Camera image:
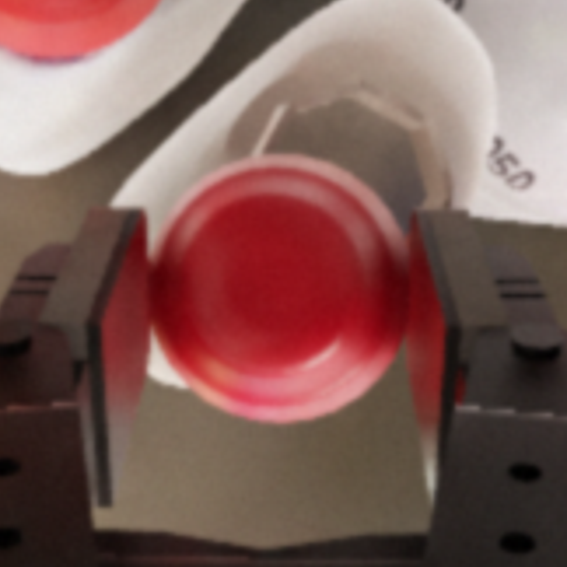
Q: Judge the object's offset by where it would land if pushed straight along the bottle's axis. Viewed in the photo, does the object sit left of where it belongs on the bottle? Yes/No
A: Yes

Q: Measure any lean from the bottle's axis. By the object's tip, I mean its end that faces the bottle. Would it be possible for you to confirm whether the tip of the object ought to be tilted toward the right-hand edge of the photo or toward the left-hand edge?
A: It ought to be tilted toward the left-hand edge.

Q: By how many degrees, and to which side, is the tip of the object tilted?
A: 9° to the right

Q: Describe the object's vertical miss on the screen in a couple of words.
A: Too far down

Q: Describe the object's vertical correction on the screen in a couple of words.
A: Move it up

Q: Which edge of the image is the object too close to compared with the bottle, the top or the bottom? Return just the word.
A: bottom

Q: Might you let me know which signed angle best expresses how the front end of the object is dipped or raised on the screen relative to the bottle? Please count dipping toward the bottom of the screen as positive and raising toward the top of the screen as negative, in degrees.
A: +5°
